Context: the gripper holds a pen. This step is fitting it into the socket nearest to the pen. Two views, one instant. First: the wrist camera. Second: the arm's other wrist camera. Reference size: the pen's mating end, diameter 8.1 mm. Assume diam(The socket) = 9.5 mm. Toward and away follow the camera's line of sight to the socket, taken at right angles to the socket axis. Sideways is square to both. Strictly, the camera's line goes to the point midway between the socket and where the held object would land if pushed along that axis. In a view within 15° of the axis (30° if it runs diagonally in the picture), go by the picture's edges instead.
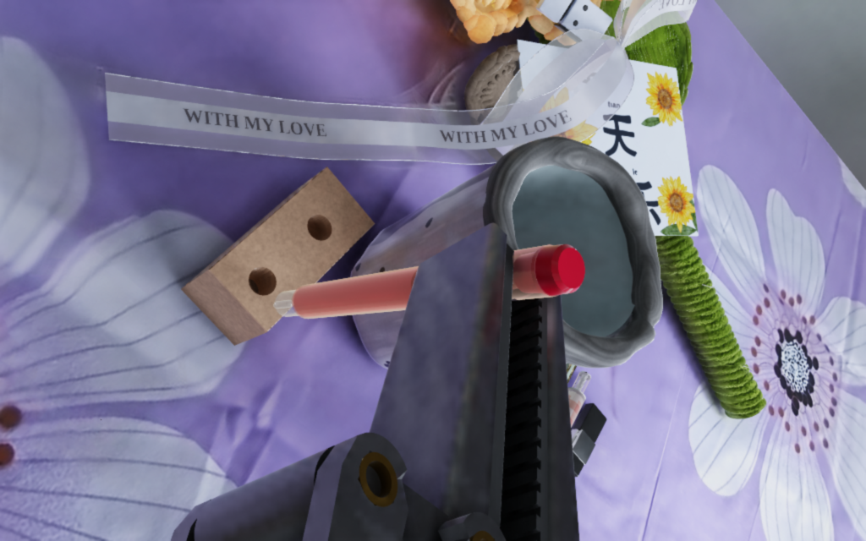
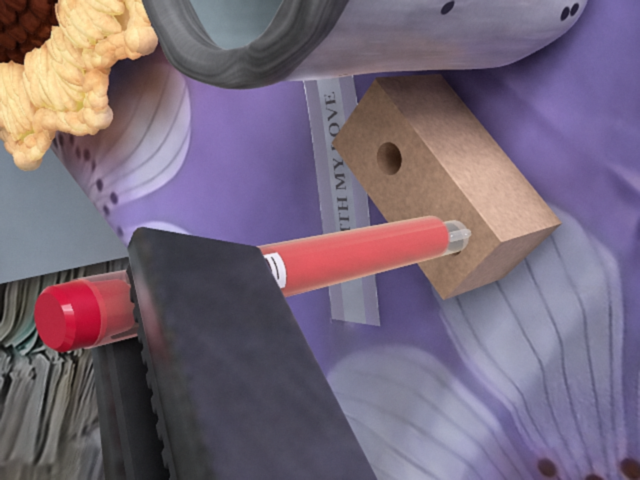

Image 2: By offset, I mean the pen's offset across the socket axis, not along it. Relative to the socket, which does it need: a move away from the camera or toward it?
away
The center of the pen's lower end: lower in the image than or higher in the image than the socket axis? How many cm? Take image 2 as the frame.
0.0 cm
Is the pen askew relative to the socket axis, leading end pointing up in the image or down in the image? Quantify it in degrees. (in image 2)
1° down
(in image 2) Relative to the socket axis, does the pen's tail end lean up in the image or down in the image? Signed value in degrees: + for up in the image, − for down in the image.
+1
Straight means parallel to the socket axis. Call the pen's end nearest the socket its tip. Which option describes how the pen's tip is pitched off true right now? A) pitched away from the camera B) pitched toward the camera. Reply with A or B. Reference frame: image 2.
A
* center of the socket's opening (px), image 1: x=262, y=281
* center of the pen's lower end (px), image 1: x=275, y=305
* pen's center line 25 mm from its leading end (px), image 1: x=314, y=300
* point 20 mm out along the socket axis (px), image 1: x=287, y=267
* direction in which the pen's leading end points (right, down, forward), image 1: [-0.63, 0.10, 0.77]
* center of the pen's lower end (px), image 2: x=468, y=232
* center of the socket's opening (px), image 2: x=449, y=239
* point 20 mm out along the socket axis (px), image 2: x=401, y=253
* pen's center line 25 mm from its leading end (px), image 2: x=417, y=244
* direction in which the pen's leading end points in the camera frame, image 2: [0.63, -0.12, 0.77]
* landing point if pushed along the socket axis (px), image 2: x=474, y=231
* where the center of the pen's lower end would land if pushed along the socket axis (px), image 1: x=272, y=306
